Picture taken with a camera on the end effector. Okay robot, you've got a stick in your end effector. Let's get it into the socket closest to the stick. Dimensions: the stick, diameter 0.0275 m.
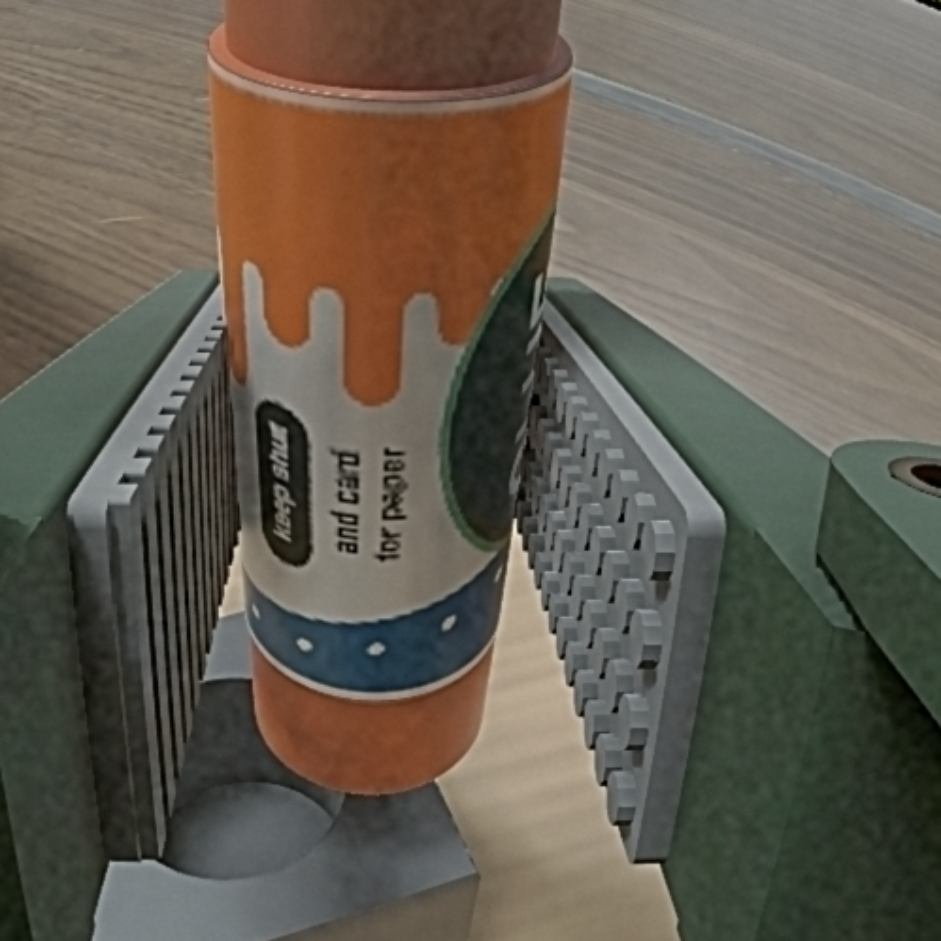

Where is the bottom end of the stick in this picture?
(369, 701)
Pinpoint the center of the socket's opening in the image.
(228, 773)
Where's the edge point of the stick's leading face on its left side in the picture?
(255, 709)
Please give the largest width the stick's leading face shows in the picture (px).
228 px
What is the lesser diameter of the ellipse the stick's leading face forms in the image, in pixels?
177 px
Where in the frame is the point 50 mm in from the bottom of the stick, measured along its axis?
(381, 341)
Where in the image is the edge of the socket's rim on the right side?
(347, 763)
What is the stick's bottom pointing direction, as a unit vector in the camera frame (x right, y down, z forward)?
[-0.02, 0.66, 0.75]
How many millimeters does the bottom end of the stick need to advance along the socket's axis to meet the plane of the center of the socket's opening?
14.2 mm
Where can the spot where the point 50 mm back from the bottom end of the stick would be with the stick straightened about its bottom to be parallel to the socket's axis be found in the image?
(373, 363)
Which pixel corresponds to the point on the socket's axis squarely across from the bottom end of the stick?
(217, 710)
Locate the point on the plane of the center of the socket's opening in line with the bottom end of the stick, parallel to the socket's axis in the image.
(368, 765)
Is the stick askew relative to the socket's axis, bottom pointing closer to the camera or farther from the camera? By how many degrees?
Closer, 4°
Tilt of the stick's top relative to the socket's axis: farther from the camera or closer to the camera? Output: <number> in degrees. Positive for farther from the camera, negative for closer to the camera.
+4
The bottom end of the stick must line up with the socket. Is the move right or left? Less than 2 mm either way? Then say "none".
Left
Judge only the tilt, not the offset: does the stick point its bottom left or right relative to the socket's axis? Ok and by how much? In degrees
Left, 1°
